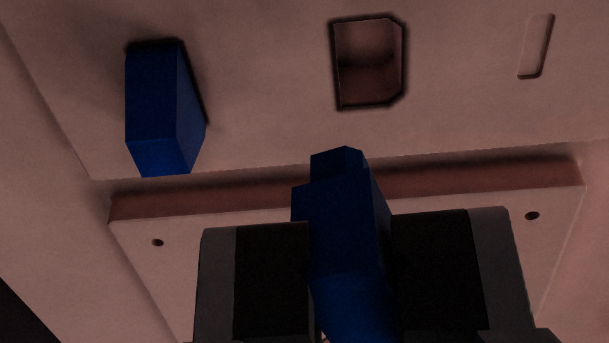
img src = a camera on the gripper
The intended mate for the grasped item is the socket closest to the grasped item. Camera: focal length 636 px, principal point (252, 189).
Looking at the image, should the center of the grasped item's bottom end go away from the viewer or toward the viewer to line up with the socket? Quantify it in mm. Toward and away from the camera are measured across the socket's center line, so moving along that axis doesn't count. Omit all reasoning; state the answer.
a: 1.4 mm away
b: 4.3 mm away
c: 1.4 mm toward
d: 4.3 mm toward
d

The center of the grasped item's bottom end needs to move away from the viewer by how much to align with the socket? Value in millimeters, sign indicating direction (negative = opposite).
-4.3

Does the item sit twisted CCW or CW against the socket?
It sits twisted 16° CCW.

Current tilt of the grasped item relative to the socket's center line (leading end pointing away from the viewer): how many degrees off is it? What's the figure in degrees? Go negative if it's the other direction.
5

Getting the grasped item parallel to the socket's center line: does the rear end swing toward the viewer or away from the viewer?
away

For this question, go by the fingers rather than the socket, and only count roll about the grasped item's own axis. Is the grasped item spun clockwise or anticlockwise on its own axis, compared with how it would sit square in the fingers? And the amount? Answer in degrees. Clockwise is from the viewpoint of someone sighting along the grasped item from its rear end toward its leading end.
anticlockwise, 15°

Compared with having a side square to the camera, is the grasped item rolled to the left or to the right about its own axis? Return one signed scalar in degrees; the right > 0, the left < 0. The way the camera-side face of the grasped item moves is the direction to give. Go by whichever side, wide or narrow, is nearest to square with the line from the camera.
-16

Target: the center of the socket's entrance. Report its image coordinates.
(369, 65)

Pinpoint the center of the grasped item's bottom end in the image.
(351, 183)

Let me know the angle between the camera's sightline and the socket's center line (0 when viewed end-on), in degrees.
41°

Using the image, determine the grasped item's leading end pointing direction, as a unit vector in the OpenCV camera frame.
[0.06, -0.73, 0.69]

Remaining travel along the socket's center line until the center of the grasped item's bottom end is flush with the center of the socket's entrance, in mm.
22.9 mm

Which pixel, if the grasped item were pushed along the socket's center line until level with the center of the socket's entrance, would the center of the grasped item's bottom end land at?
(342, 87)

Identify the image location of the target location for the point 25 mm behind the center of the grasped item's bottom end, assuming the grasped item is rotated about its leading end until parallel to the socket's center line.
(363, 322)
